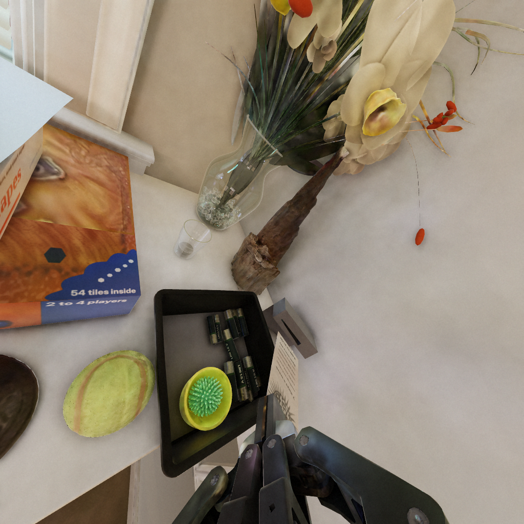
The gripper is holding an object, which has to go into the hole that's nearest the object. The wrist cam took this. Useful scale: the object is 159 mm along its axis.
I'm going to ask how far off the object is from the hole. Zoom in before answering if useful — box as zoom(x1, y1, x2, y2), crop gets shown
zoom(190, 294, 420, 524)
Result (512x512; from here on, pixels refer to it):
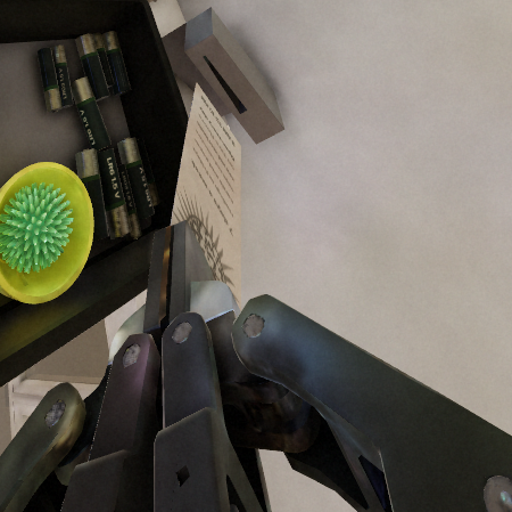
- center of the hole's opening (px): (225, 83)
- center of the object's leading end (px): (218, 114)
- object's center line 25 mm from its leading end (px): (217, 131)
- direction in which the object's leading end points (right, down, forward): [0.17, 0.01, 0.99]
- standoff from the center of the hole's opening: 32.0 mm
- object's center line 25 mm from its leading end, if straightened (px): (220, 140)
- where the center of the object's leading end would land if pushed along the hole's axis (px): (216, 85)
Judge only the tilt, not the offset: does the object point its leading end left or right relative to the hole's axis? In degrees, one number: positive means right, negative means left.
3
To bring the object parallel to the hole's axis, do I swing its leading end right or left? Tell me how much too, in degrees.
3 degrees left
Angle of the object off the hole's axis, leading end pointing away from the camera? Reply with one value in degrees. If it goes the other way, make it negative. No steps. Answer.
15
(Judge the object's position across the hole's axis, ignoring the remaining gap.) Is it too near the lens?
No
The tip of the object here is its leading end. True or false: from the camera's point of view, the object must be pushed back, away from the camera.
False
